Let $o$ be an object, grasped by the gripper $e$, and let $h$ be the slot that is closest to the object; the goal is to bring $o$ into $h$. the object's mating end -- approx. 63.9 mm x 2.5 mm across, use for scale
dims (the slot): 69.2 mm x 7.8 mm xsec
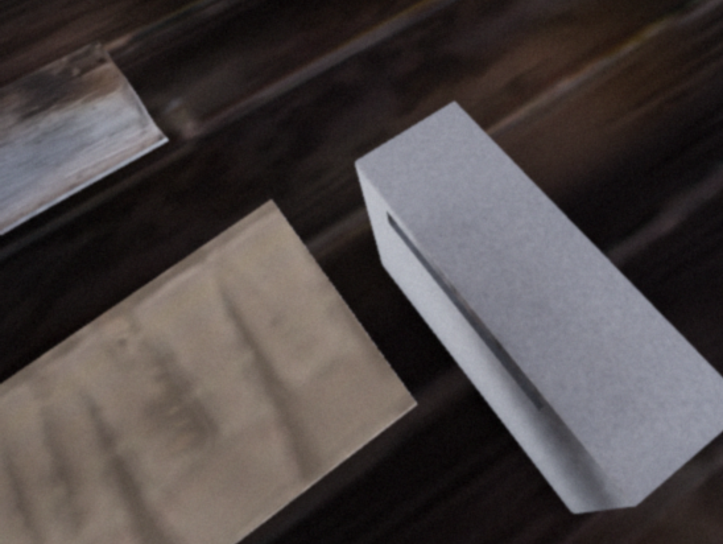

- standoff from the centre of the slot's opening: 26.2 mm

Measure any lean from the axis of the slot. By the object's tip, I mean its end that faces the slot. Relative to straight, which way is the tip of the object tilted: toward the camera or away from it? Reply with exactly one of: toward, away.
toward

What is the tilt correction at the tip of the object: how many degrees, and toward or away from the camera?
4.9° away from the camera

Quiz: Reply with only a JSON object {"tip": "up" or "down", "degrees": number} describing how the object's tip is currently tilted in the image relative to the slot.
{"tip": "up", "degrees": 2.0}

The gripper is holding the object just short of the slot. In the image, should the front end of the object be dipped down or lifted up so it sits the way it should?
down
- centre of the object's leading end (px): (338, 293)

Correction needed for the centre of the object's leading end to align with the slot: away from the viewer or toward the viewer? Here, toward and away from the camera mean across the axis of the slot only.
away
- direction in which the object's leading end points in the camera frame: [0.80, -0.58, 0.13]
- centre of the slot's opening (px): (458, 304)
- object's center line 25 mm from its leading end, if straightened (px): (245, 354)
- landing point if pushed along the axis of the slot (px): (428, 233)
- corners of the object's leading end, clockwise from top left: (271, 199), (274, 203), (417, 404), (416, 402)
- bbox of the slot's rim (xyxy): [385, 209, 543, 411]
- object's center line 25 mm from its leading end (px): (249, 357)
